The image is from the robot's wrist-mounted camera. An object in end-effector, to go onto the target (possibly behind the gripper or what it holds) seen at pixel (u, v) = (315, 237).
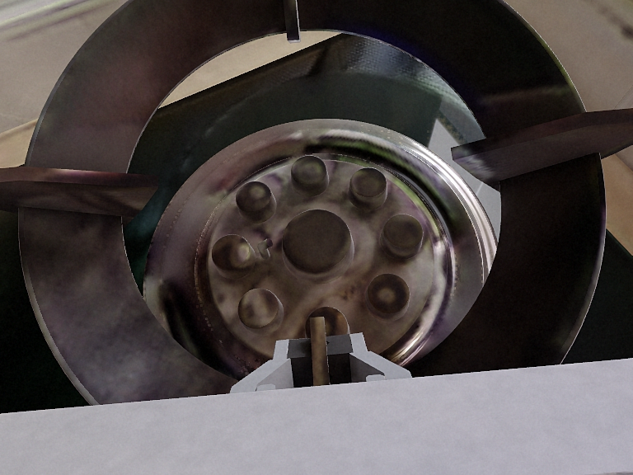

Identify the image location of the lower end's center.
(310, 207)

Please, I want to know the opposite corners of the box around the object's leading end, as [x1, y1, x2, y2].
[93, 19, 531, 444]

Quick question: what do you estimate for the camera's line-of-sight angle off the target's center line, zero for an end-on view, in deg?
26

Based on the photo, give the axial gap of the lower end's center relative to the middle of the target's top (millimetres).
36.2

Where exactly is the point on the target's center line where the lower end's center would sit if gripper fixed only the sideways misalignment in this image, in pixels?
(311, 207)

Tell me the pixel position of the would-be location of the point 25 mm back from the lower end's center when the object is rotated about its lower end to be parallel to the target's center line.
(306, 180)

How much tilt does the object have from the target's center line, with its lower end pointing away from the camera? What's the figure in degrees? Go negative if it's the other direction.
14

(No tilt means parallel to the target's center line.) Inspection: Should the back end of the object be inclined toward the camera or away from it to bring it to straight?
The back end should be inclined 14° away from the camera.

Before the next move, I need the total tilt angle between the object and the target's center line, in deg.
14

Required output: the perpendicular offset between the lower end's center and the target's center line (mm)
0.4
